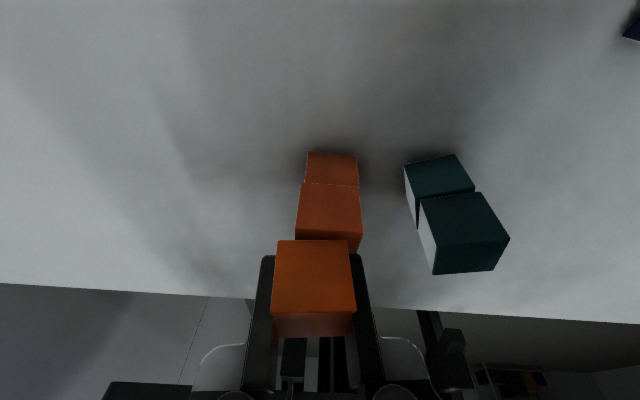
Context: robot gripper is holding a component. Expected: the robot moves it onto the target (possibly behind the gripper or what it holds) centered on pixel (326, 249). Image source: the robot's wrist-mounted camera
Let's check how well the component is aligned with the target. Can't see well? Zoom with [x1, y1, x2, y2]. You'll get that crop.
[250, 190, 420, 360]
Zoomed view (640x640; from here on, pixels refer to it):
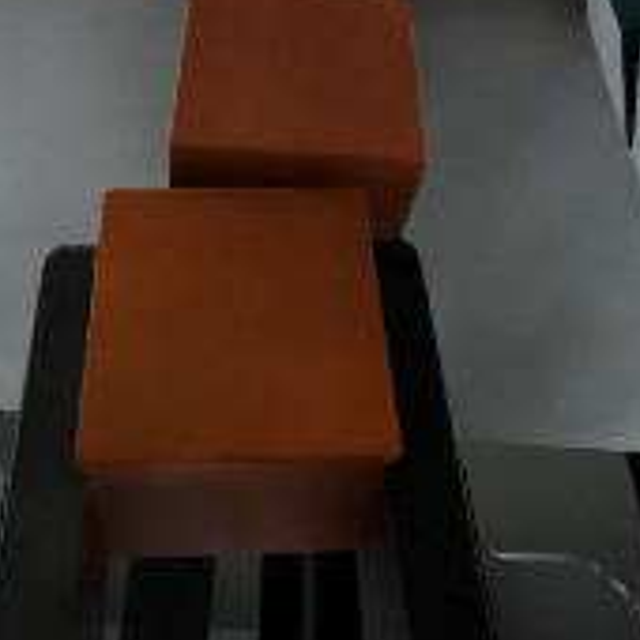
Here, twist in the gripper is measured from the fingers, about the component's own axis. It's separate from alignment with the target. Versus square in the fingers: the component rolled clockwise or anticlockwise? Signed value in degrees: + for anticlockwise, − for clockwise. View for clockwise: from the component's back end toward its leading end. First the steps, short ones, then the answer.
Across its leading end, its midline runs from x=110, y=255 to x=348, y=254
Square in the fingers, that would run from x=110, y=256 to x=348, y=253
So it's rolled about 1° clockwise
Answer: -1
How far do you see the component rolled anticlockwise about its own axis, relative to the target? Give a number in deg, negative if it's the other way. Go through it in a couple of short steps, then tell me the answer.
Across its leading end, its midline runs from x=110, y=255 to x=348, y=254
Matched to the target, that would run from x=110, y=255 to x=348, y=254
So it's rolled about 0°
Answer: 0
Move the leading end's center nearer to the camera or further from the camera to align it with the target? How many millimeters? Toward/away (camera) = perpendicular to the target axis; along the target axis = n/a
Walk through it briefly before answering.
Leading end at x=230, y=255, target at x=287, y=223
Gap along the axis ≈ 2.6 mm
Pushed straight on, it lands at x=232, y=233
Its miss has a component of 12.7 px further from the camera
Scale that way ≈ 4.93 px/mm
Offset = 12.7 / 4.93 = 2.6 mm
Answer: nearer, 2.6 mm
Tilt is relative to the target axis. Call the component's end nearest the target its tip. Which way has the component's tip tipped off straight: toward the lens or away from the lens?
Away from the lens, by 2°.
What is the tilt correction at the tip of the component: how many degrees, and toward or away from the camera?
2° toward the camera
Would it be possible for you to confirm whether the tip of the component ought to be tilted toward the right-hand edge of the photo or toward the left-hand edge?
It ought to be tilted toward the right-hand edge.
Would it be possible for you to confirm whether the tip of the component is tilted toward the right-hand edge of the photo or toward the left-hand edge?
It is tilted toward the left-hand edge.
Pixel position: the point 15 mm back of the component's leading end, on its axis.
x=233, y=393
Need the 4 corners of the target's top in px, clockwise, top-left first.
x=166, y=142, x=431, y=161, x=385, y=290, x=168, y=275
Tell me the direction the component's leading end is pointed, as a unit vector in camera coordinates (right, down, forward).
[-0.05, -0.70, 0.71]
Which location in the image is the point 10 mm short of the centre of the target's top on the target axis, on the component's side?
x=285, y=310
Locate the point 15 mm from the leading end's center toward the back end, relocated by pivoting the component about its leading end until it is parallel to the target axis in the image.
x=221, y=395
